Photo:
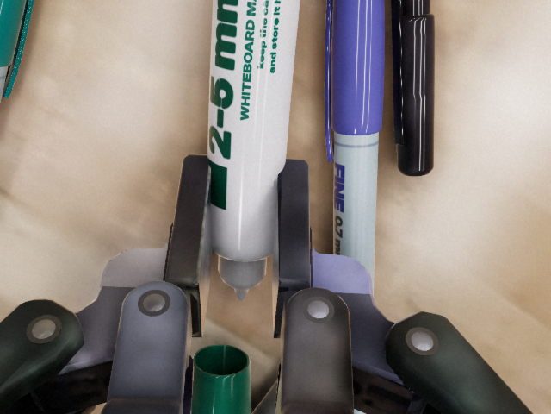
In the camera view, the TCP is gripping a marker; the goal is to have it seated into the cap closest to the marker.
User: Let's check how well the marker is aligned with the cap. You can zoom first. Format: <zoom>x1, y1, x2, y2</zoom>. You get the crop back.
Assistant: <zoom>0, 104, 310, 414</zoom>
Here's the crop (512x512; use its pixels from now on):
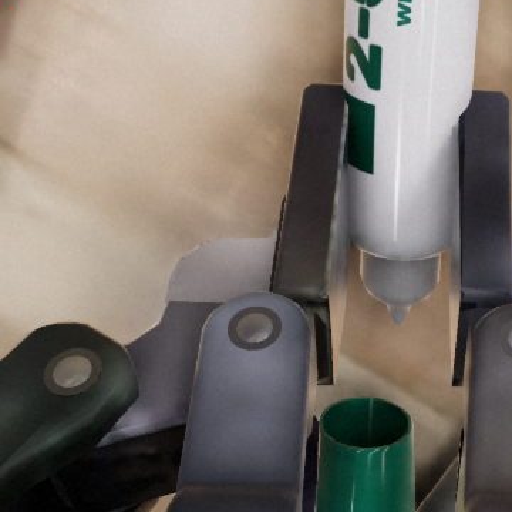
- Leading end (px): (398, 322)
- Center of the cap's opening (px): (365, 422)
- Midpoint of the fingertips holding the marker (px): (406, 137)
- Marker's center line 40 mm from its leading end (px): (412, 76)
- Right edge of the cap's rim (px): (409, 425)
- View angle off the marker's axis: 57°
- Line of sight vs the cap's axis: 56°
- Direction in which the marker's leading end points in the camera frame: [-0.07, 0.90, 0.42]
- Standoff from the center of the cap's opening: 20 mm
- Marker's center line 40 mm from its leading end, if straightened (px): (416, 69)
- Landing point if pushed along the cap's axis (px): (389, 434)

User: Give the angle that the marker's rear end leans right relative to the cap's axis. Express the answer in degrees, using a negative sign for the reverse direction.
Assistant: -1

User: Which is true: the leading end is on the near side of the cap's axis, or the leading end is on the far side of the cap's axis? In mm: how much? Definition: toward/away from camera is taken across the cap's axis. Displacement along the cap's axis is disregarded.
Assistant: Near side, 3 mm

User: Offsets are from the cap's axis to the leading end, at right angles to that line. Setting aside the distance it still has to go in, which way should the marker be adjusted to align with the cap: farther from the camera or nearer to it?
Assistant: Farther

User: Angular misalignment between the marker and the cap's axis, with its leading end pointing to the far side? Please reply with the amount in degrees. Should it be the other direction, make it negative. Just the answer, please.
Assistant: 5

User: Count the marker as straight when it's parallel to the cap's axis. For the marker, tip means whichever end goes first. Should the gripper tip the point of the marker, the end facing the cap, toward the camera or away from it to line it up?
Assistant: Toward the camera
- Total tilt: 5°
